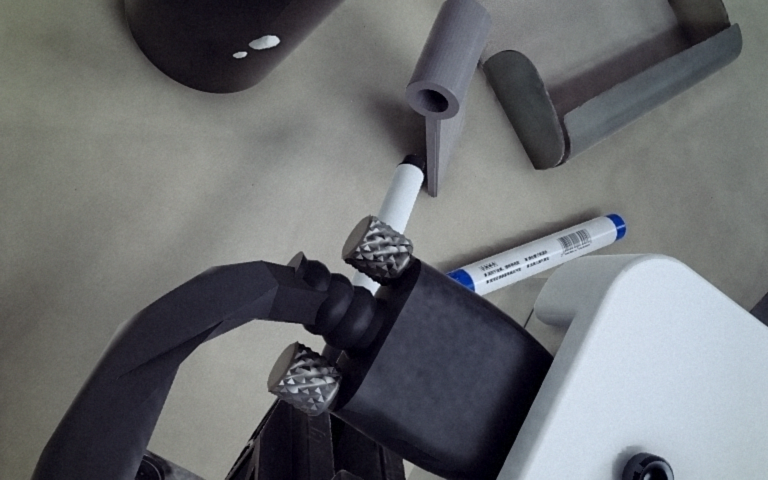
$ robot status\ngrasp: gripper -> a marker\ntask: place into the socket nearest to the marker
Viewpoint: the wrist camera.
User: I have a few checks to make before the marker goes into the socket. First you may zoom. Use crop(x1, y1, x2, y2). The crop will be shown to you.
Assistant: crop(300, 0, 540, 240)
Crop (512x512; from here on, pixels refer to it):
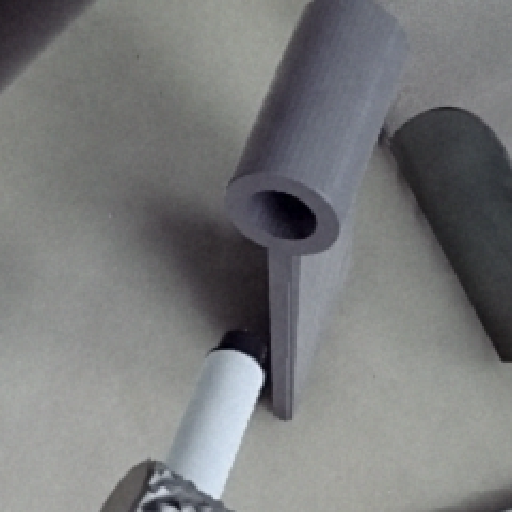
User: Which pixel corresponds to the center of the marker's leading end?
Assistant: (243, 344)
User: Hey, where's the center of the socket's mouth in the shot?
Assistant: (281, 215)
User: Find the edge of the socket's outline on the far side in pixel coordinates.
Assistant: (273, 236)
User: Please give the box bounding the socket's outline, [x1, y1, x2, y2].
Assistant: [246, 190, 316, 239]
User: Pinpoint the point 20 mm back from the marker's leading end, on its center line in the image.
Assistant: (205, 444)
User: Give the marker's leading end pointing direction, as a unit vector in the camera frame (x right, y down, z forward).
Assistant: [0.30, -0.77, 0.56]
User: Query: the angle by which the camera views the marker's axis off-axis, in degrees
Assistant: 50°
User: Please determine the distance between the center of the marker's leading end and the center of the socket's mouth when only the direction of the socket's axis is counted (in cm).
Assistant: 3.0 cm
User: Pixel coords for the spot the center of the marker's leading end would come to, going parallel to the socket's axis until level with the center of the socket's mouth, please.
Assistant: (302, 196)
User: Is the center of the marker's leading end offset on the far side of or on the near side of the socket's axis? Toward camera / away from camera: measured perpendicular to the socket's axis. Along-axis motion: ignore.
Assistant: near side
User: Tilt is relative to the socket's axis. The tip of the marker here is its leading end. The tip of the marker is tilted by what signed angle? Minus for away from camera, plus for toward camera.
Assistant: -9°
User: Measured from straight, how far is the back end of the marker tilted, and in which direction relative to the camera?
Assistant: 9°, toward the camera
